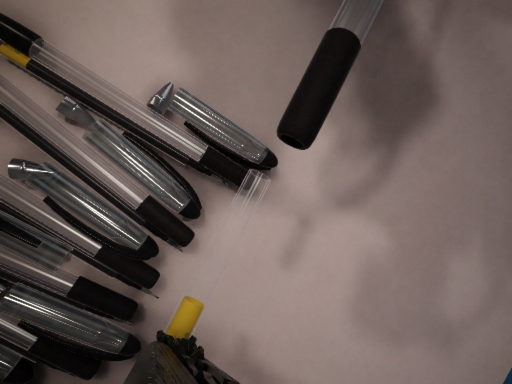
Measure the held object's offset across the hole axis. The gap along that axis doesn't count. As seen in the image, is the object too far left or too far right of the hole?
Too far left

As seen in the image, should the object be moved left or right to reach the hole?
Right

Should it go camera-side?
No.

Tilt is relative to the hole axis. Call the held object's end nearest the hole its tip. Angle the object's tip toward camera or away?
toward

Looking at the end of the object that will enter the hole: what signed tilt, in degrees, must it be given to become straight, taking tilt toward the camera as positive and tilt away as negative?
8°
